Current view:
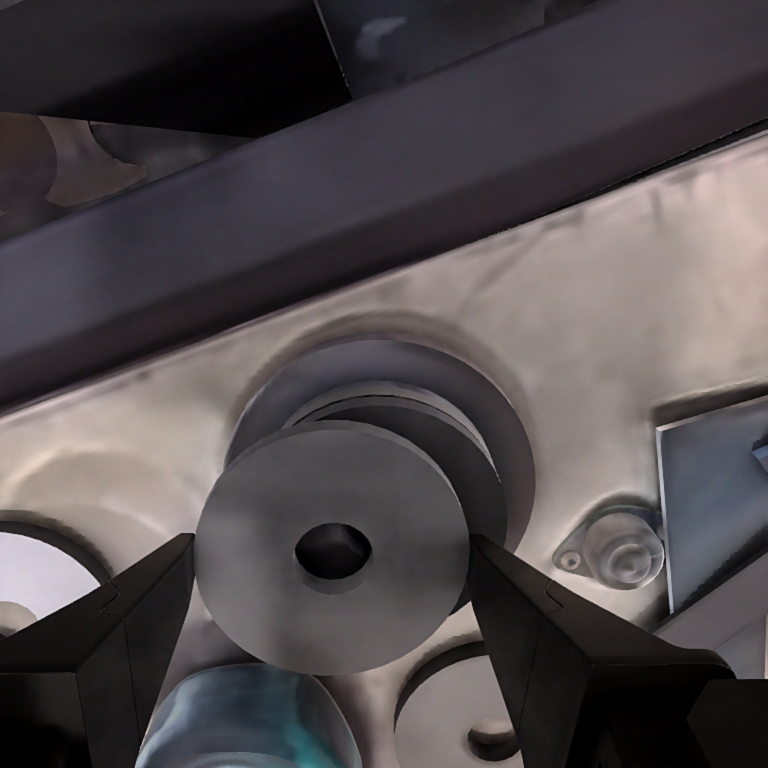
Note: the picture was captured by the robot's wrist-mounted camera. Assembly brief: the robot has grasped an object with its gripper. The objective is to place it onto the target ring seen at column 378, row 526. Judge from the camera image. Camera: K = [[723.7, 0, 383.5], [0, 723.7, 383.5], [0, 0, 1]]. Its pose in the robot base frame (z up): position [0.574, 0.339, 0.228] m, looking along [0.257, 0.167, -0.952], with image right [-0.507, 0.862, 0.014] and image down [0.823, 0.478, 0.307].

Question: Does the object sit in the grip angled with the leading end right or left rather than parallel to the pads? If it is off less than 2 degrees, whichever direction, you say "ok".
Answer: ok
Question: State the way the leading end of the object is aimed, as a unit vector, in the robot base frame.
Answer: [0.05, -0.04, -1.00]
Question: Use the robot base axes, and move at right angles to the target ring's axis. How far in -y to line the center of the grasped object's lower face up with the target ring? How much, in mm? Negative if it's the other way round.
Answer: -10.0
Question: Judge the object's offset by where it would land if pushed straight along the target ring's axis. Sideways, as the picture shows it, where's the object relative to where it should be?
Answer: Too far left
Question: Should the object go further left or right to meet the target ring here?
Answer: right
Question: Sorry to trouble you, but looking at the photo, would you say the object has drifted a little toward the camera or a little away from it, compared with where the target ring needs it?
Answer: away
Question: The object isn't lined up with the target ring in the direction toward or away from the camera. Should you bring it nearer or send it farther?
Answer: Nearer
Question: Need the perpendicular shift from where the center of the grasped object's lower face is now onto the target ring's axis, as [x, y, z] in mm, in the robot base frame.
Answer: [-8.0, 10.0, 0.0]
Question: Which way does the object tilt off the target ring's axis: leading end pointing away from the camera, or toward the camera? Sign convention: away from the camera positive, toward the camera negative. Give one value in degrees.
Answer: 1.5
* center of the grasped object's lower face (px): (333, 545)
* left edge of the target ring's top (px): (247, 521)
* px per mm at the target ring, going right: 3.5
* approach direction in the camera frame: [-0.01, -0.31, 0.95]
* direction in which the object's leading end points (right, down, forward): [-0.08, -0.28, 0.96]
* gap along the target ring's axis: 6.9 mm
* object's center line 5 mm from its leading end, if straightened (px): (332, 554)
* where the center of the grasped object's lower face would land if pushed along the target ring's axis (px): (334, 532)
